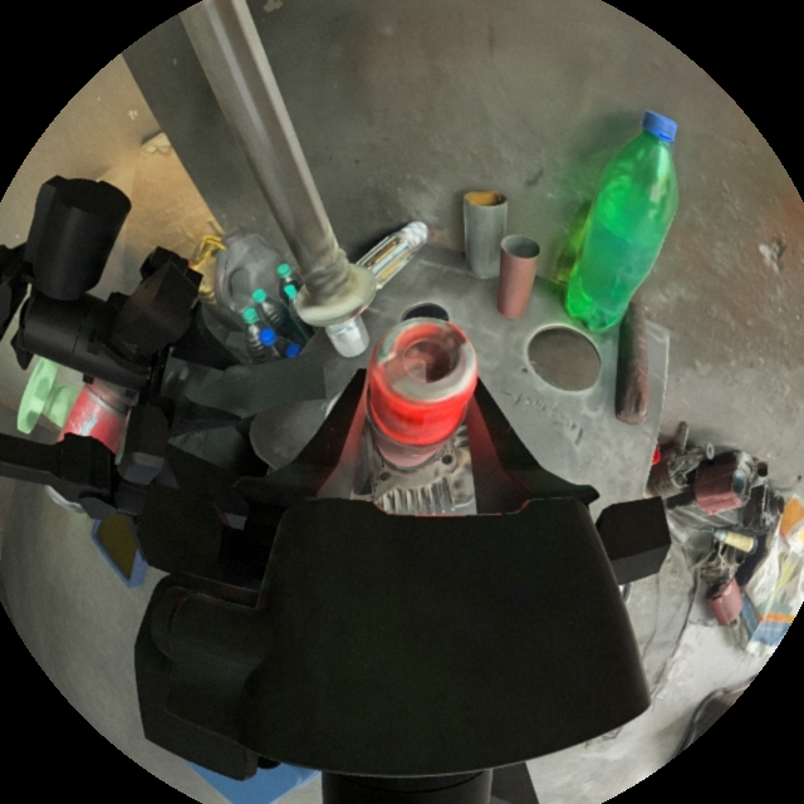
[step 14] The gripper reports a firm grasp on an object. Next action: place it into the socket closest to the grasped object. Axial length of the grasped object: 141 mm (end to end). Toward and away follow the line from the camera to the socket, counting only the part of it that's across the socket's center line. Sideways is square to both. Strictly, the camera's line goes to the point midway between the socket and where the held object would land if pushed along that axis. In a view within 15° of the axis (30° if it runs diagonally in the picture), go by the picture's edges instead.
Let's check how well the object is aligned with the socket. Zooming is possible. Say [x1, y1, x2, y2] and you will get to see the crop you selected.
[240, 310, 500, 570]
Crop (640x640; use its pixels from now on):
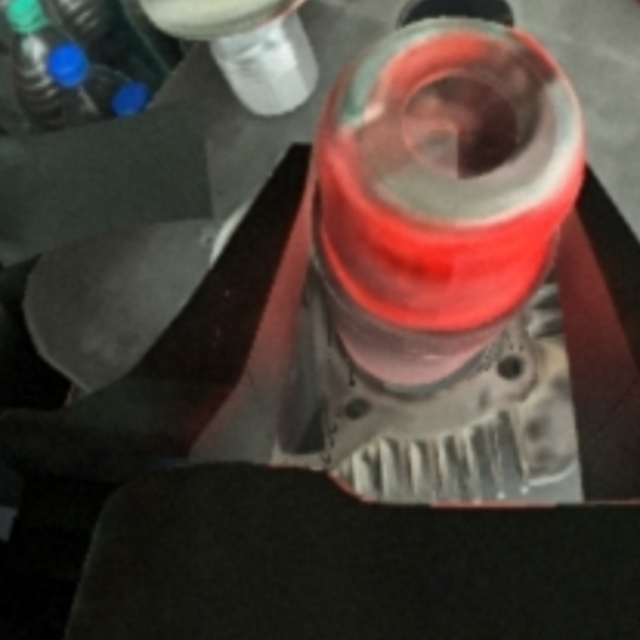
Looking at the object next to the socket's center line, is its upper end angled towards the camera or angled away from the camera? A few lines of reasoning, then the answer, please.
Bottom at [411, 310]
50 mm back along its center line: [421, 273]
If it were straight, that would be at [382, 244]
The difference has a component of 38.6 px towards the camera
At about 3.71 px/mm, that's 38.6 / 3.71 = 10.4 mm
Its upper end leans asin(10.4 / 50) = 12° that way, so its bottom points away from the camera
=> towards
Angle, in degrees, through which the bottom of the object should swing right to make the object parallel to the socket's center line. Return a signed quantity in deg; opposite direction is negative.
7
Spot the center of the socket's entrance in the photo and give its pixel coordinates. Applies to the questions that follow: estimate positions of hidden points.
[417, 321]
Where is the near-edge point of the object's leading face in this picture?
[439, 379]
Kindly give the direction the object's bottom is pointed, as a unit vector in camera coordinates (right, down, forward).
[-0.03, 0.29, 0.96]
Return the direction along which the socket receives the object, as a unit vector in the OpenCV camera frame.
[0.15, 0.42, 0.89]
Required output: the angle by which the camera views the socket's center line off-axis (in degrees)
20°
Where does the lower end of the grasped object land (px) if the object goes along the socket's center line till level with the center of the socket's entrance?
[416, 322]
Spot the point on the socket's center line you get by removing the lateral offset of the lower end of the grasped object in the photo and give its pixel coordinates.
[411, 308]
